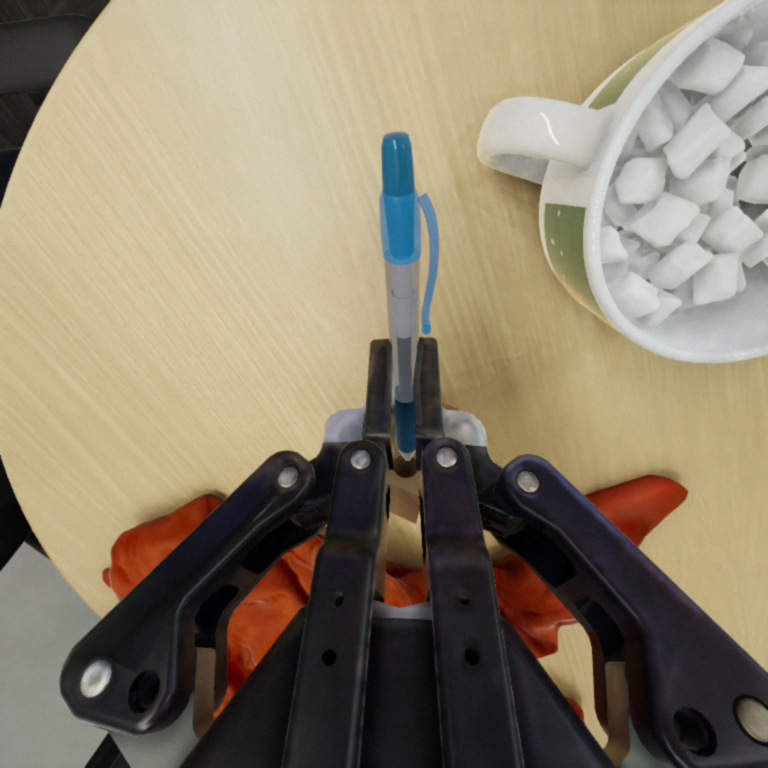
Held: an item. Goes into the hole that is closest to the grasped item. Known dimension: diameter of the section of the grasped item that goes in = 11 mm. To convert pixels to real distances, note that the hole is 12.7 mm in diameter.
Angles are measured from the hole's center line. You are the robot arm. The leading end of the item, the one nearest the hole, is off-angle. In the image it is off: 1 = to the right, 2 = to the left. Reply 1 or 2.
1
